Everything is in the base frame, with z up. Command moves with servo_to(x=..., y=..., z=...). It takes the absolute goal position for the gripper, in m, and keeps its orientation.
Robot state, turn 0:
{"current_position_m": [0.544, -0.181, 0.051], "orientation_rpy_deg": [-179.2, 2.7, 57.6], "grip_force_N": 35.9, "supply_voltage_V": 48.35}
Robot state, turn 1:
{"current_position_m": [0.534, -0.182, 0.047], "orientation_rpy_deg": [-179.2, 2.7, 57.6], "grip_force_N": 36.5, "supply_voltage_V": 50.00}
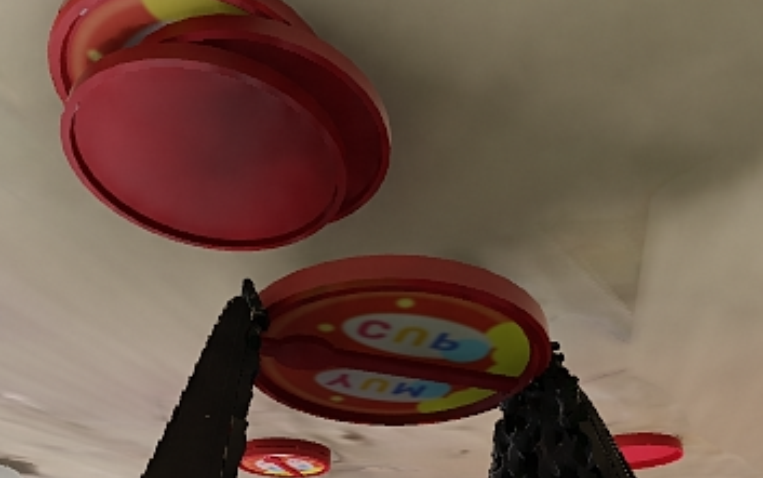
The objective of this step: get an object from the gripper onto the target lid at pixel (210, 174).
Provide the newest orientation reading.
[-179.2, 2.7, 57.6]
